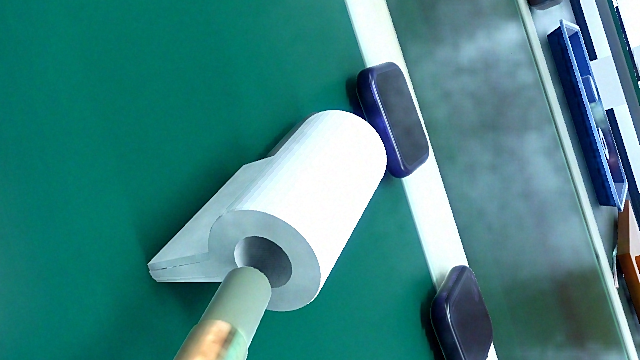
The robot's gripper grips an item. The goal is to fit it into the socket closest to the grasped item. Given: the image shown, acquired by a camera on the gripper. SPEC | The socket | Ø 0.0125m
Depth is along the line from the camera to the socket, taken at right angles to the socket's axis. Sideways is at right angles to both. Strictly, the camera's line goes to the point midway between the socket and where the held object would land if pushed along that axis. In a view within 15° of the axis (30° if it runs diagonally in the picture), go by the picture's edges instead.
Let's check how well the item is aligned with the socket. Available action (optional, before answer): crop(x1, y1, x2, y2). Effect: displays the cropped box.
crop(190, 180, 370, 360)
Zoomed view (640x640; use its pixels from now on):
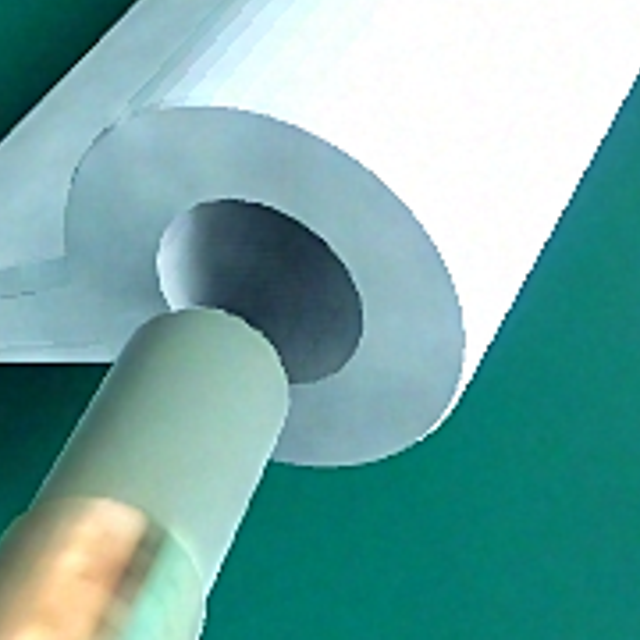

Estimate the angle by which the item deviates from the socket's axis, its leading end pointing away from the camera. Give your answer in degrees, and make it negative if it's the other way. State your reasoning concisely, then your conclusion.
If it were straight, the item would be seen about 48° from end-on
It's seen about 39° from end-on
Its back end leans 48 - 39 = 9° closer to the camera, so its leading end points farther from the camera
Final answer: 9

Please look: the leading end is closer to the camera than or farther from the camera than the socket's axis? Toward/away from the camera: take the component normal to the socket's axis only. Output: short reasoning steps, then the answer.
Leading end at (211, 370), socket at (259, 293)
Gap along the axis ≈ 3.5 mm
Pushed straight in, it lands at (238, 332)
Its miss has a component of 43.3 px farther from the camera
Scale that way ≈ 12.49 px/mm
Offset = 43.3 / 12.49 = 3.5 mm
Final answer: Farther

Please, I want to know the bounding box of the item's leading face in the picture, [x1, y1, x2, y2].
[128, 296, 295, 442]

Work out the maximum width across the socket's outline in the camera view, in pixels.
225 px

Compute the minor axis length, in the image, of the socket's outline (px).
159 px

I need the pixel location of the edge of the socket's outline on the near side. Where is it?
(307, 225)

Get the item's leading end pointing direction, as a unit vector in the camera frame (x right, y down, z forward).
[0.19, -0.42, 0.89]

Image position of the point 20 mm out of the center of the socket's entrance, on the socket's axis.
(84, 537)

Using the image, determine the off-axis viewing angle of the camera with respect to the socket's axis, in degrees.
46°

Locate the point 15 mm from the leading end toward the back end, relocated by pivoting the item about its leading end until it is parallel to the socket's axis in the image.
(79, 556)
